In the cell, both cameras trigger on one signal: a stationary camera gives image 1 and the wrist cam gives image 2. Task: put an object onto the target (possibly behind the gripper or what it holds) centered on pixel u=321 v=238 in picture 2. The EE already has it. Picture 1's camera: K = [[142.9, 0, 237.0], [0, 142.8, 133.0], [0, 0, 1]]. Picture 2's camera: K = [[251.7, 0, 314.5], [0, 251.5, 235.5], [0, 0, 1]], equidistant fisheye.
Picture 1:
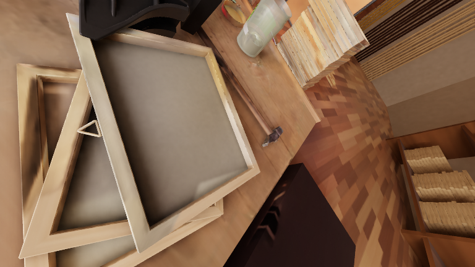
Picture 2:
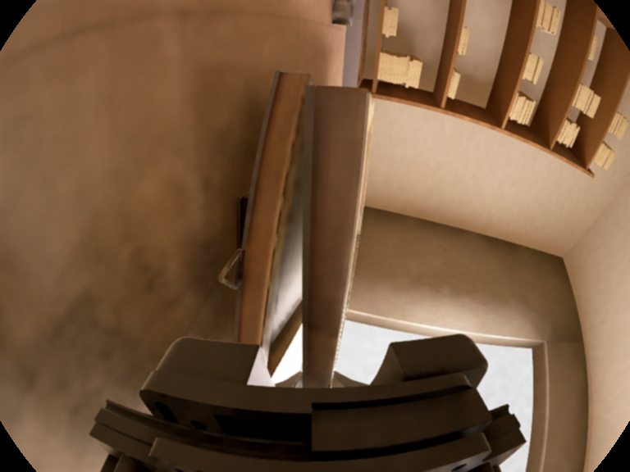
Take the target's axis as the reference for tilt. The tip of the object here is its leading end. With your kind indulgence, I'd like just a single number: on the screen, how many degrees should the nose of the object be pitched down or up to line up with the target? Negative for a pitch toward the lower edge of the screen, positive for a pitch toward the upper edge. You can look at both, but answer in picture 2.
+4°
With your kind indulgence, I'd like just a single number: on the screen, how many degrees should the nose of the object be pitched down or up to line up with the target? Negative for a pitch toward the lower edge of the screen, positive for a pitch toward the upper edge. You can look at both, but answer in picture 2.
+4°
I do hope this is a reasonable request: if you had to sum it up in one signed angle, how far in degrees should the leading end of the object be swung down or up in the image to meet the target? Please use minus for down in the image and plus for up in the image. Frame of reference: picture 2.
+4°
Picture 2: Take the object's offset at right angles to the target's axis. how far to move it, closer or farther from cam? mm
farther, 12.8 mm
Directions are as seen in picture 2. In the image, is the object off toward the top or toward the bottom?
Top
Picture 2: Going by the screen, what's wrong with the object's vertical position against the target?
It's high
